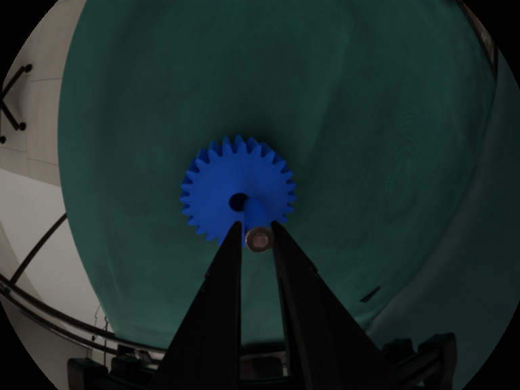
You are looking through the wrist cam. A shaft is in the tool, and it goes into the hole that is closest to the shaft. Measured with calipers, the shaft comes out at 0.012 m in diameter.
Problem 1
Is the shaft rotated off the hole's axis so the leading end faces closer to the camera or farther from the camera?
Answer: farther

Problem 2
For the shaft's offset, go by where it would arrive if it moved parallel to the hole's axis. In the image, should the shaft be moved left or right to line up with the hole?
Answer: Left

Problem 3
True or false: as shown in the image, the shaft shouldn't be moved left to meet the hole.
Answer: False
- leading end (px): (252, 206)
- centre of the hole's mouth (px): (239, 202)
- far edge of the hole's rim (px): (242, 210)
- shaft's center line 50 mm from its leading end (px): (260, 240)
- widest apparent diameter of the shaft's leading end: 19 px
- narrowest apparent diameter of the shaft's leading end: 18 px
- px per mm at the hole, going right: 1.5
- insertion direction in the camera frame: [-0.19, -0.44, 0.88]
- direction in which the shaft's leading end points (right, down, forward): [-0.09, -0.21, 0.97]
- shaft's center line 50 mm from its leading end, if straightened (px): (271, 263)
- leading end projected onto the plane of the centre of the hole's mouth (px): (250, 200)
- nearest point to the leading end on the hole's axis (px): (240, 208)
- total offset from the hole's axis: 7.6 mm
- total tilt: 16 degrees
